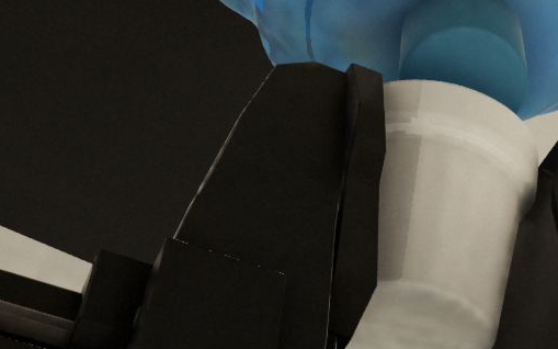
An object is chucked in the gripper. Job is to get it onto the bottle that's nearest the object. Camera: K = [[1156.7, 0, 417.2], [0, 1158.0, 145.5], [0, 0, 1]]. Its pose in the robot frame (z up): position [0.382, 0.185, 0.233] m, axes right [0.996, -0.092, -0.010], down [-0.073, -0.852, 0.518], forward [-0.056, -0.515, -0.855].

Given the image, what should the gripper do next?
Tilt the object's back end 7.1° right and 20.1° towards the camera, pivoting on its leading end. Move the object 4.0 mm right and 4.0 mm towards the camera. Then push it straight on.
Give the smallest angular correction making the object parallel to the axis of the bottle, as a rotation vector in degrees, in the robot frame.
[-20, 8, 0]
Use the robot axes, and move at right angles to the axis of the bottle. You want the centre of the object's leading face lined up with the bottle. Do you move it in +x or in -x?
+x
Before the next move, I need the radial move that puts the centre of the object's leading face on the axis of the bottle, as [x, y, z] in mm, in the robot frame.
[4.2, 3.8, 0.0]
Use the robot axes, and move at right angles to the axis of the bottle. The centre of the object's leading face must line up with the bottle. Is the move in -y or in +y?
+y
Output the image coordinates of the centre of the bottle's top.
x=463, y=86
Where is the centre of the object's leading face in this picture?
x=430, y=149
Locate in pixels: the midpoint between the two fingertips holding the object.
x=422, y=157
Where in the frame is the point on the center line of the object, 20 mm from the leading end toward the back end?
x=408, y=299
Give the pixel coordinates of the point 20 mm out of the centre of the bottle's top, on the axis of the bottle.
x=467, y=177
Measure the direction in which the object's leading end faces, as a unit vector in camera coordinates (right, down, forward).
[0.12, -0.78, 0.62]
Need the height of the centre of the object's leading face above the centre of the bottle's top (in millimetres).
7.7 mm
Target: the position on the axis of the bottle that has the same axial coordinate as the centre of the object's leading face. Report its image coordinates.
x=464, y=118
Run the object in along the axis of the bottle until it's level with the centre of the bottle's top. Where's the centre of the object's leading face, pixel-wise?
x=430, y=116
